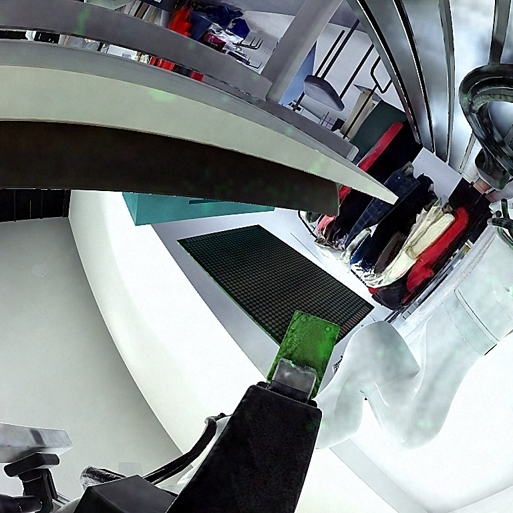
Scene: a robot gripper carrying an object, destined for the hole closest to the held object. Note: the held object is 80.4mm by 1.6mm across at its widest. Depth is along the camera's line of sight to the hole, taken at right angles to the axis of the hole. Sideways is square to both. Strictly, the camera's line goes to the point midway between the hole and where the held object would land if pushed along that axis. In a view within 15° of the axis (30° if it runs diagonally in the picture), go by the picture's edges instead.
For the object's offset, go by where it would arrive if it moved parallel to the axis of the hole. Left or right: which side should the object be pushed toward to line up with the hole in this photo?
right
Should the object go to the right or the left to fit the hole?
It should go to the right.
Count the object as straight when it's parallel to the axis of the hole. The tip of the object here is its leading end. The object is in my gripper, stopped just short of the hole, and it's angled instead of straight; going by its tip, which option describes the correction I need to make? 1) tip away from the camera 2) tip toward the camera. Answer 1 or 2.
2
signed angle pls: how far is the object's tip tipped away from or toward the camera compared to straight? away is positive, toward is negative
+4.7°
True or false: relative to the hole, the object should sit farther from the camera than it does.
True
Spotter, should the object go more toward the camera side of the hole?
No
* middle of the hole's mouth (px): [229, 199]
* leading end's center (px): [221, 231]
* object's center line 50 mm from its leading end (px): [264, 266]
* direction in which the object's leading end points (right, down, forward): [-0.66, -0.52, 0.54]
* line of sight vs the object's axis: 47.7°
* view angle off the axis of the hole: 48.1°
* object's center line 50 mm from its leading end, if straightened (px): [258, 277]
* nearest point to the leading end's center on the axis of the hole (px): [251, 222]
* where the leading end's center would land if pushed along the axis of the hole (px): [201, 206]
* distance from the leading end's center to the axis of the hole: 0.0284 m
